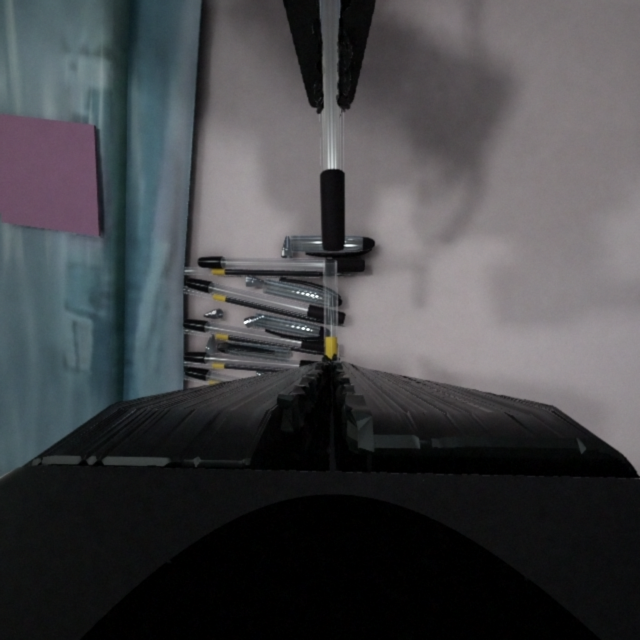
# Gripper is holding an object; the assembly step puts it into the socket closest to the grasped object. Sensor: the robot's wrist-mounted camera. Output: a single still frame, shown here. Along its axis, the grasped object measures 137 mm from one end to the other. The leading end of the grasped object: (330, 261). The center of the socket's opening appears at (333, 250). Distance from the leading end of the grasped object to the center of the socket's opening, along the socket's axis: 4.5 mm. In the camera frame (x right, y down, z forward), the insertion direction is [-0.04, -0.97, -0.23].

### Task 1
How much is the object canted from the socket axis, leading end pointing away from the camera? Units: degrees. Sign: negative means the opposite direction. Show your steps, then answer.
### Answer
If it were straight, the object would be seen about 90° from end-on
It's seen about 72° from end-on
Its rear end leans 90 - 72 = 18° toward the camera, so its leading end points away from the camera
Answer: 18
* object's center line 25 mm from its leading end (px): (331, 322)
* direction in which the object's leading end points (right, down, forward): [-0.01, -1.00, 0.07]
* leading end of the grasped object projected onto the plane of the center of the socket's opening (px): (329, 250)
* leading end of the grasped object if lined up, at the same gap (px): (333, 261)
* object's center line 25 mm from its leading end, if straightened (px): (332, 320)
